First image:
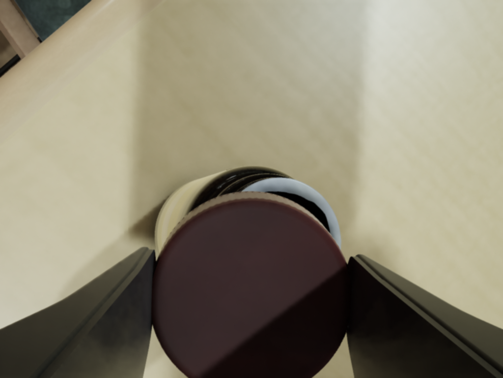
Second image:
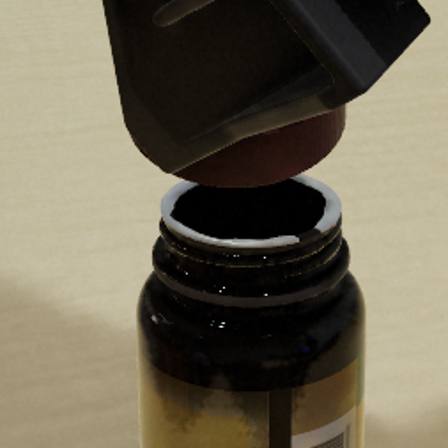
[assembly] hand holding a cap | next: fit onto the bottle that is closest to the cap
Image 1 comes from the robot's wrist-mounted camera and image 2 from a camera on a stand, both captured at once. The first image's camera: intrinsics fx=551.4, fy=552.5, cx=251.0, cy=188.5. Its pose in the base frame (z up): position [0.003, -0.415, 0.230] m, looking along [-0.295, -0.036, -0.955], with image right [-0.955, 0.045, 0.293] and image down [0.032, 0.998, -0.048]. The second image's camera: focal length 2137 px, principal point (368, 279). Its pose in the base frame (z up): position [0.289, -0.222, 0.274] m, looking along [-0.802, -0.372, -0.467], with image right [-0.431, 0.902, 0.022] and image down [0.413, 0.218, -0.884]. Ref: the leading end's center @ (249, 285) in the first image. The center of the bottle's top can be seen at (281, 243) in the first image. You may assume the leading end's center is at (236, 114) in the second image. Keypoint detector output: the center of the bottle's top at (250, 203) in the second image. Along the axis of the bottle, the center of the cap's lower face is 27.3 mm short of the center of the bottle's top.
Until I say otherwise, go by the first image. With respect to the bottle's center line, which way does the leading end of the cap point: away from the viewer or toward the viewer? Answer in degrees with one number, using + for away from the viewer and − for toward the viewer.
12
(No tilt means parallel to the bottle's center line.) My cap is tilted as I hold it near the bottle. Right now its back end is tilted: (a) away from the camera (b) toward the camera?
b
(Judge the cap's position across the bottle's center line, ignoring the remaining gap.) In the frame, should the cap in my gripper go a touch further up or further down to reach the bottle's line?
up
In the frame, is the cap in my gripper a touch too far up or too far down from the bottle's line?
down
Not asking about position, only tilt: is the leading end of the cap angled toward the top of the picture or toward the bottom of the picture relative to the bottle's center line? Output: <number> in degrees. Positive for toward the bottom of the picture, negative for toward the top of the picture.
-12
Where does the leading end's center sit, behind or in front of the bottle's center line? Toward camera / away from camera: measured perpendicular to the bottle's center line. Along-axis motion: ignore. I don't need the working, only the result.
In front
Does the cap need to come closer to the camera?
No.
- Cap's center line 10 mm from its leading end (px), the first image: (251, 299)
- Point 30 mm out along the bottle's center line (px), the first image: (328, 250)
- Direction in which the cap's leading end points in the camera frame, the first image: [-0.04, -0.09, 0.99]
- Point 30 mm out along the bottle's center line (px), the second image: (250, 63)
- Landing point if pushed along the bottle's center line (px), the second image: (237, 246)
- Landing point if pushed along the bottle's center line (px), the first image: (219, 273)
